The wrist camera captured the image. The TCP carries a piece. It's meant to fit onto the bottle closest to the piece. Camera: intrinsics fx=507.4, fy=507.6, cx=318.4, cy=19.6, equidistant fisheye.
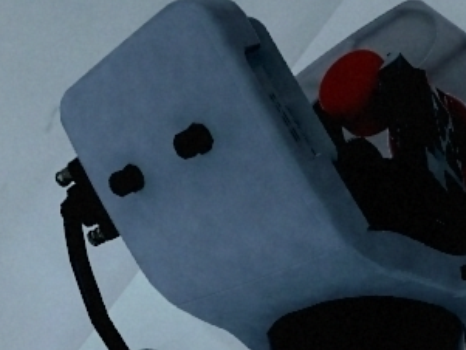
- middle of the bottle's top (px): (401,87)
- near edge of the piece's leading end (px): (389,127)
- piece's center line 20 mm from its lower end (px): (347,78)
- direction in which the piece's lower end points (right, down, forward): [0.60, 0.61, 0.52]
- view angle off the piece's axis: 47°
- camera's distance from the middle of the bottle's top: 21.5 cm
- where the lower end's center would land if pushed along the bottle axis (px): (379,110)
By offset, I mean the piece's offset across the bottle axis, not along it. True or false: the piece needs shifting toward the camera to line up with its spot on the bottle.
False
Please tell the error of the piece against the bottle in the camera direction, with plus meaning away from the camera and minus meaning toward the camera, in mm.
-3.8 mm
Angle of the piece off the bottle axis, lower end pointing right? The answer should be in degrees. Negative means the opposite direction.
7
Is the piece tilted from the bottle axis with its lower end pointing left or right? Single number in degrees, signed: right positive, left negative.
7
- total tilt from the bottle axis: 8°
